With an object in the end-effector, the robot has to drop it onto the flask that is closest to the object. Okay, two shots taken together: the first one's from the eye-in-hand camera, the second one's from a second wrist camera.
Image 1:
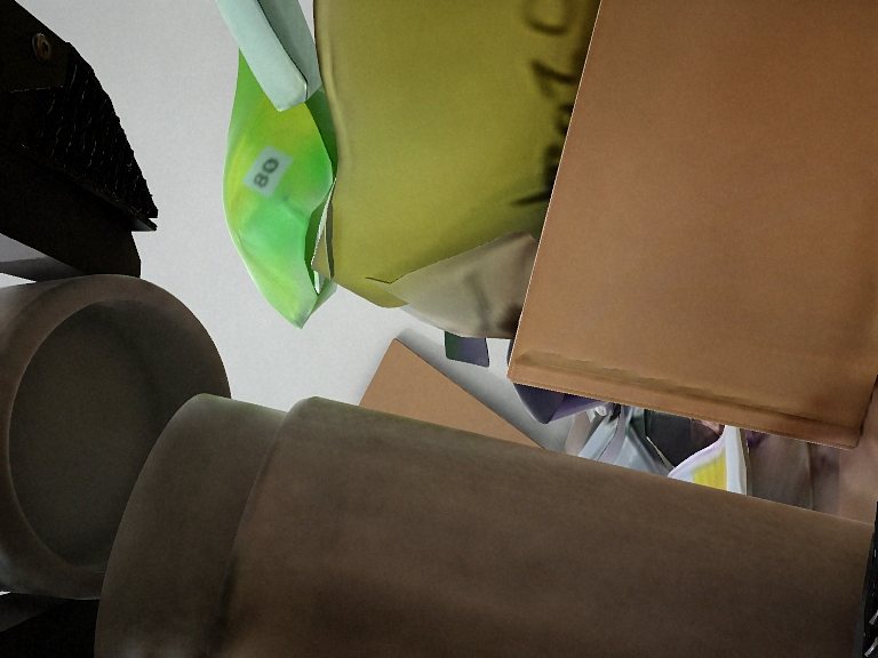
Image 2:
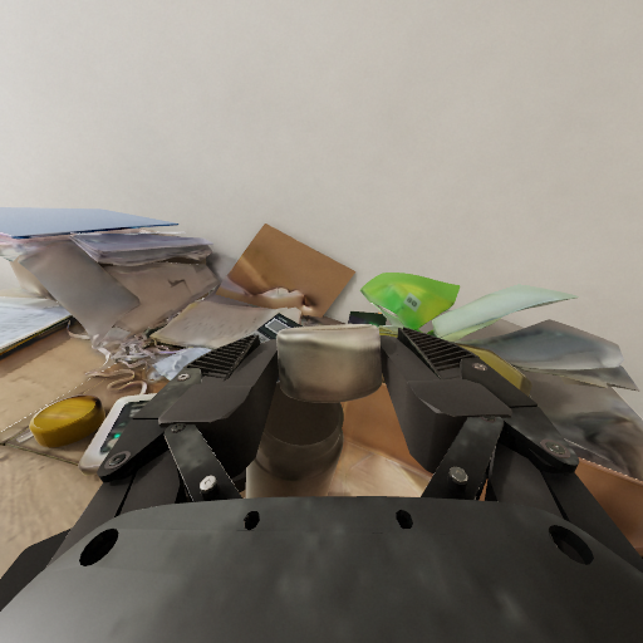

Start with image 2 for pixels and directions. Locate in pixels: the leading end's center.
(330, 384)
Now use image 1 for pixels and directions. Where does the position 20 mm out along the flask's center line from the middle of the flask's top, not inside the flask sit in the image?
(61, 515)
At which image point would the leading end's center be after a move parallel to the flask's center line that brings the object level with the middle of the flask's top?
(205, 448)
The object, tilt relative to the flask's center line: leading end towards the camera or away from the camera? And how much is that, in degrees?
towards, 27 deg
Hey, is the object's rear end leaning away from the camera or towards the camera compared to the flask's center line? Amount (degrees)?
away, 27 deg
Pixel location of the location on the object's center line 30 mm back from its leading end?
(26, 432)
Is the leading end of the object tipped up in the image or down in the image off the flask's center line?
up
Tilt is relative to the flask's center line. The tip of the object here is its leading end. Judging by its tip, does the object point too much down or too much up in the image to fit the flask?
up
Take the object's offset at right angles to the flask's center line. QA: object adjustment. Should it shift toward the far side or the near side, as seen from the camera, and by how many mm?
Near side, 6 mm
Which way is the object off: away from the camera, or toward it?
away
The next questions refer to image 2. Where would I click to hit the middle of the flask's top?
(300, 408)
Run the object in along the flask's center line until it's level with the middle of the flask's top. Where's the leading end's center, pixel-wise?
(326, 401)
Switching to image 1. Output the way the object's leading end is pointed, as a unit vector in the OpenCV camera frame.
[0.90, -0.06, -0.43]
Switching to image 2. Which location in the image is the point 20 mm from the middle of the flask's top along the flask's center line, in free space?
(304, 384)
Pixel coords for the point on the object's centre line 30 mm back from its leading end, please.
(328, 336)
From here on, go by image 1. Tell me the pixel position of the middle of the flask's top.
(167, 540)
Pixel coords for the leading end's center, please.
(132, 432)
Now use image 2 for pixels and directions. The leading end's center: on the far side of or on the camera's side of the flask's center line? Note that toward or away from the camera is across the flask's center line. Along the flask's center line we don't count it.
far side
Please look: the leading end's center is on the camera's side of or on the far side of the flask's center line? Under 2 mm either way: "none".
far side
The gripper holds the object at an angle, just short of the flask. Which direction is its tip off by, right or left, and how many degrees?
Right, 14 degrees
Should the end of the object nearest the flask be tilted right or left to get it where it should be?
left
